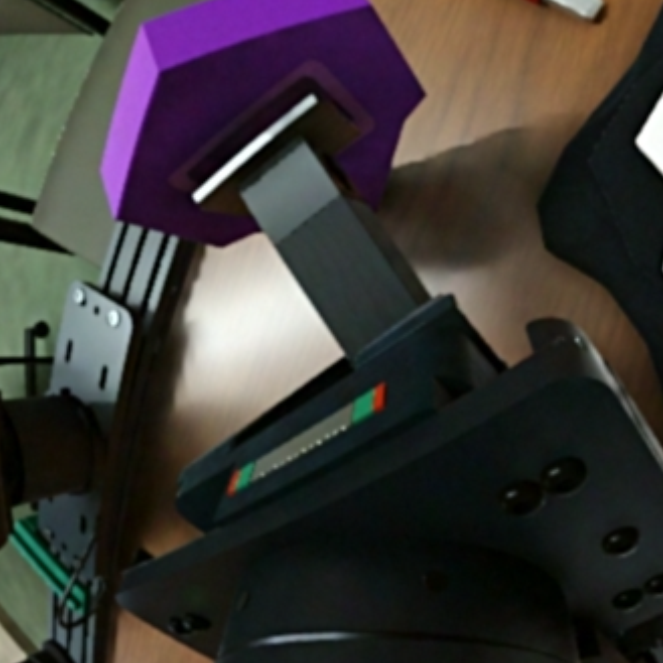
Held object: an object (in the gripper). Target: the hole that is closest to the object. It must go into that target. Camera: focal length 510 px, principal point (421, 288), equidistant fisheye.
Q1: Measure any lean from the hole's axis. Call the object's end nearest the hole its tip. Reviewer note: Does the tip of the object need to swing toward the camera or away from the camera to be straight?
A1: The tip needs to swing 10.4° away from the camera.

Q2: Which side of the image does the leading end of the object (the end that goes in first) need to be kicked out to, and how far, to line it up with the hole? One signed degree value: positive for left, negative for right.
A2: -4.8°

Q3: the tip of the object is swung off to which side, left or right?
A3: left

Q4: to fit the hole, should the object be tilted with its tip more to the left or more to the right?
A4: right

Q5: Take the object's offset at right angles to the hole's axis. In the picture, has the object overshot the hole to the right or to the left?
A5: It has overshot to the left.

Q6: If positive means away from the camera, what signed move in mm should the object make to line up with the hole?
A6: +3.8 mm
